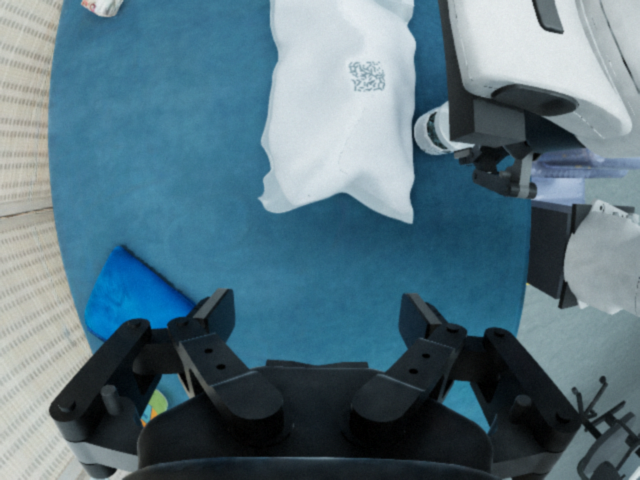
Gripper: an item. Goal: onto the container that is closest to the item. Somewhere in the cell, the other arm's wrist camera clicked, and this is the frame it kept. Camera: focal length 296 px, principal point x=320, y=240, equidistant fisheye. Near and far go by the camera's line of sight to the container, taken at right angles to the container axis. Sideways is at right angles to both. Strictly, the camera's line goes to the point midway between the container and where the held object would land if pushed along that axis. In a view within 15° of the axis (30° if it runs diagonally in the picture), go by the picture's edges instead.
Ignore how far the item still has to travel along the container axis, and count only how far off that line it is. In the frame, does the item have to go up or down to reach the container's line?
It has to go up in the frame.

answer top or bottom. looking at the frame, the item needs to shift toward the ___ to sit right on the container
top

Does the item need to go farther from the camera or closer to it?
Closer to the camera, by 2.6 mm.
